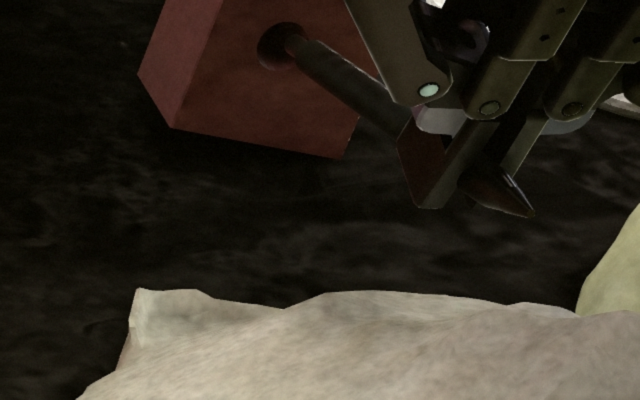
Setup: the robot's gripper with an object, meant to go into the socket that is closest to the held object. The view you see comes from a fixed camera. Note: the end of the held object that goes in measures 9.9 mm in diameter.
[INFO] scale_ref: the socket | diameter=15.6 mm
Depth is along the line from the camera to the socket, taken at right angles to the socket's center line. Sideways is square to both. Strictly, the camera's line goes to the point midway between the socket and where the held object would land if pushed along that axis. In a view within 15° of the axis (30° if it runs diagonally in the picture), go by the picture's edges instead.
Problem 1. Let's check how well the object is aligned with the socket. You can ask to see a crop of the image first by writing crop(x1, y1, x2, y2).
crop(220, 0, 380, 160)
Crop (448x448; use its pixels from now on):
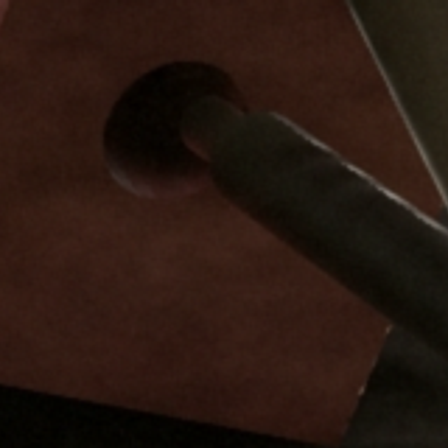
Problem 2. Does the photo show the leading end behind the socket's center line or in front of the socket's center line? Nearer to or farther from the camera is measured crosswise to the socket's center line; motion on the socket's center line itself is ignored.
In front
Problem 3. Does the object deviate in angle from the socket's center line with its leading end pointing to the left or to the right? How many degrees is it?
8° left
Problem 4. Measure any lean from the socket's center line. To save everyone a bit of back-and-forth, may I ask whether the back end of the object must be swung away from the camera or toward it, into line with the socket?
Away
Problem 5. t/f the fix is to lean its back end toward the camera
false
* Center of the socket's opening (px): (176, 130)
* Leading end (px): (207, 124)
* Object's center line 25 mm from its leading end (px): (303, 193)
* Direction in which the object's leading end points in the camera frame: [-0.38, -0.32, 0.87]
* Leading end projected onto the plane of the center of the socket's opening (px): (187, 96)
